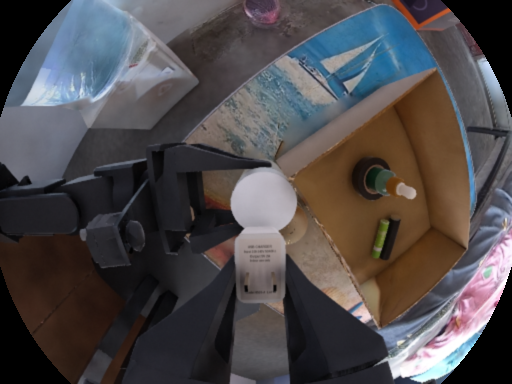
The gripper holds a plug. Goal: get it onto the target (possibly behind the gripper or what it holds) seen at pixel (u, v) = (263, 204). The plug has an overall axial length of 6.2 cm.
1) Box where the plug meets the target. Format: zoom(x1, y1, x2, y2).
zoom(150, 130, 390, 370)
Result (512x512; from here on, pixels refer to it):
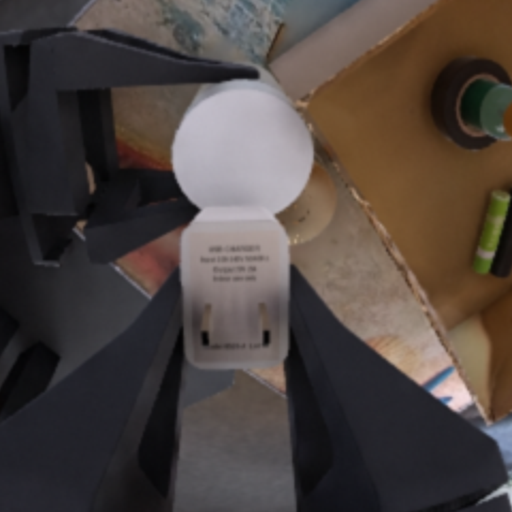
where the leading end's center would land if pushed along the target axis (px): (235, 242)
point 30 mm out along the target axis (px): (245, 195)
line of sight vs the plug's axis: 12°
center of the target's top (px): (243, 159)
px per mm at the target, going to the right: 2.8
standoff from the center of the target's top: 11 mm
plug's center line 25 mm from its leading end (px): (235, 276)
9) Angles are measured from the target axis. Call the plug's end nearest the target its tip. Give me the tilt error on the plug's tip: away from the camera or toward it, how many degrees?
Away from the camera, 22°
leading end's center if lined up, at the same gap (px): (243, 171)
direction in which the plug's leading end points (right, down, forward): [0.02, 0.11, 0.99]
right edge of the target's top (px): (313, 157)
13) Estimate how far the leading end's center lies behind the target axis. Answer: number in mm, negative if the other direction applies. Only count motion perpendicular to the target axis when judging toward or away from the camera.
34
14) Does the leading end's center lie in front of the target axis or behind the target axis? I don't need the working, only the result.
behind
